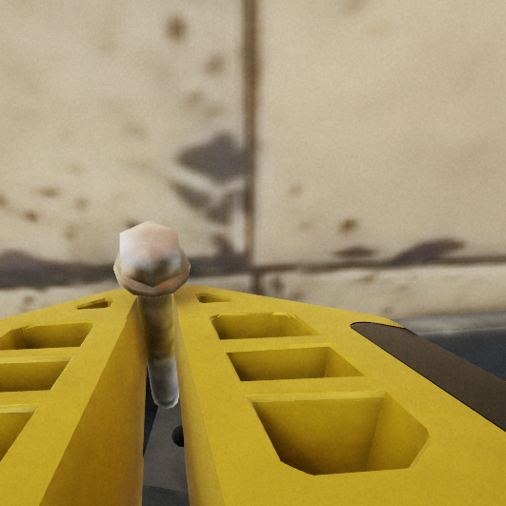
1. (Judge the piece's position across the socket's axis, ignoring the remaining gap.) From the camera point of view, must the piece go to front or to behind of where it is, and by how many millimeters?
To behind, 2.5 mm
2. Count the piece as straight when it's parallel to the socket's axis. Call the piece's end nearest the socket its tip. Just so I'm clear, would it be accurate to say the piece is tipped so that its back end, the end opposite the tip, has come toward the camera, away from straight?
Yes
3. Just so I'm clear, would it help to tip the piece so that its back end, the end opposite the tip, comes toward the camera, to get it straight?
No
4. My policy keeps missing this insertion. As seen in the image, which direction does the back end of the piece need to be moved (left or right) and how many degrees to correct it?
Left, 3.3 degrees
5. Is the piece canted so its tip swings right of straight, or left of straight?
Left
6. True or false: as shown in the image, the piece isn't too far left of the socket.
False
